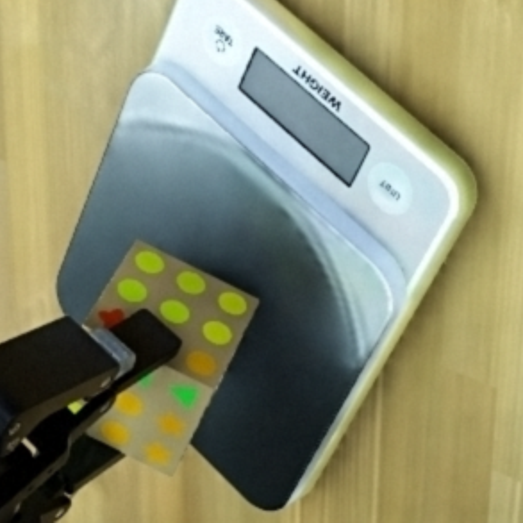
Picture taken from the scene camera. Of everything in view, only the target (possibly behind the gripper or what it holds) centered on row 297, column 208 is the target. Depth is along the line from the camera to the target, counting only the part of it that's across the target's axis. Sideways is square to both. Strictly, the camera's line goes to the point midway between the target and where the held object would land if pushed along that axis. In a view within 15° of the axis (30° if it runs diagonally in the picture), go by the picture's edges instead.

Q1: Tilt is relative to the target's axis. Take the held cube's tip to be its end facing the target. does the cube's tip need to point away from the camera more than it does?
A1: no
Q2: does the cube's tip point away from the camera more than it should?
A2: yes
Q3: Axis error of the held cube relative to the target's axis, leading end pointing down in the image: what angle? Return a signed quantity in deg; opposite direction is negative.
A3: -22
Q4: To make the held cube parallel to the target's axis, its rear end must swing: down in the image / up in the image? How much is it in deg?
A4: 22° up
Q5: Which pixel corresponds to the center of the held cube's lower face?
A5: (178, 313)
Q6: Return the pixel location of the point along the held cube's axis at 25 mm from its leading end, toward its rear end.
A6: (156, 352)
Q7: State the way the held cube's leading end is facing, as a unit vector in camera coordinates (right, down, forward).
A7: [0.26, -0.54, 0.80]
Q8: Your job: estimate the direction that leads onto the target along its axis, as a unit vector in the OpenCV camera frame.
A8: [0.60, -0.30, 0.74]
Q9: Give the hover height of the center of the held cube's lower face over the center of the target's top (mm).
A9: 17.0
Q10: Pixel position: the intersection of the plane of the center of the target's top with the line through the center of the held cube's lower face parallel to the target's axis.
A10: (206, 298)
